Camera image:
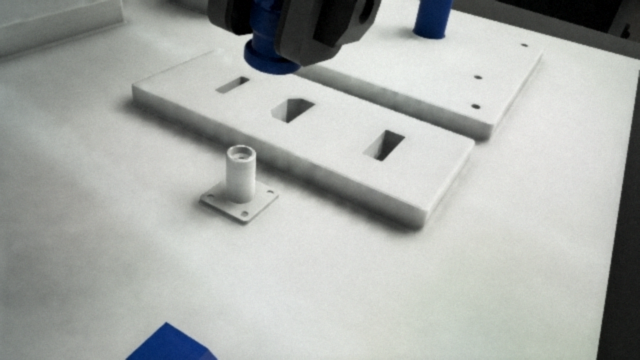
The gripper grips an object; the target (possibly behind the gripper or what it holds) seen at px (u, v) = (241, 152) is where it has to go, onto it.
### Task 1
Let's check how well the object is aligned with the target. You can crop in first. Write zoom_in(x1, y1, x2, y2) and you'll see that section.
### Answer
zoom_in(140, 0, 410, 270)
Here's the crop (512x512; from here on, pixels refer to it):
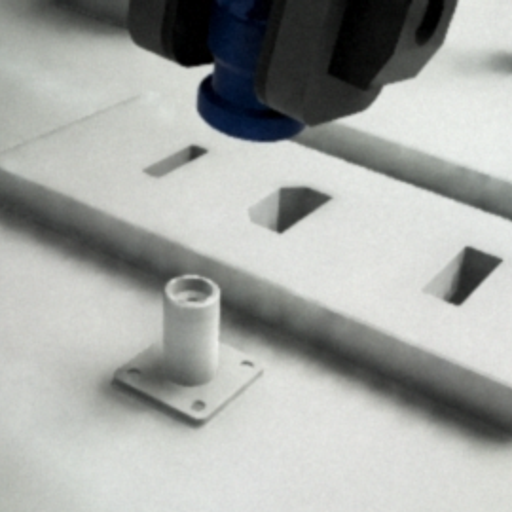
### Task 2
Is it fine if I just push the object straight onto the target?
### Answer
Not yet. Tilt the object's upper end 4 degrees left and 4 degrees to the far side, pivoting on its bottom. Move the object 7 mm left and 2 mm to the far side. Then push it straight on.
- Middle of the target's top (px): (191, 289)
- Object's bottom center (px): (251, 116)
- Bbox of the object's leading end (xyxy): [196, 90, 306, 144]
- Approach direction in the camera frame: [-0.11, 0.80, 0.59]
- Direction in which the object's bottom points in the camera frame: [-0.19, 0.76, 0.63]
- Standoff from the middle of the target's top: 28 mm
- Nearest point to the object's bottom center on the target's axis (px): (195, 105)
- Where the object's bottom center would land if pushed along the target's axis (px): (241, 299)
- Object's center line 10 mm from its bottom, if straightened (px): (255, 39)
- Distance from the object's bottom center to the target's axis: 8 mm
